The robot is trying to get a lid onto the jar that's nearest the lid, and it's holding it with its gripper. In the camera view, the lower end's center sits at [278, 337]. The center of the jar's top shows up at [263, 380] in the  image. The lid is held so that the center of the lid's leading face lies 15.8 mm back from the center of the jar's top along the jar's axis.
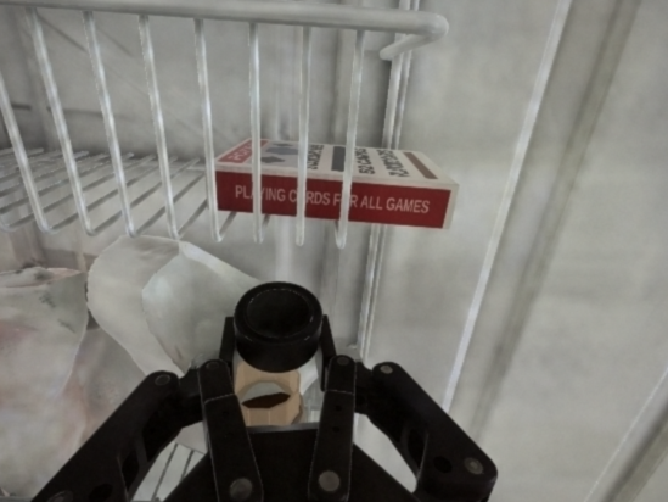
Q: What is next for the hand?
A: Tilt the lid's rear end 12 deg away from the camera, pivoting on its lower end. Move the lid 0.73 cm left and 1.43 cm toward the camera. Then guide it straight on.
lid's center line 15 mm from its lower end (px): [278, 317]
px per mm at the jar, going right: 2.0
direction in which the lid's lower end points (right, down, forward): [-0.09, 0.80, 0.59]
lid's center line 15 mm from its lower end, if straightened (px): [278, 313]
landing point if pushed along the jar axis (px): [277, 360]
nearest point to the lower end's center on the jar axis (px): [263, 356]
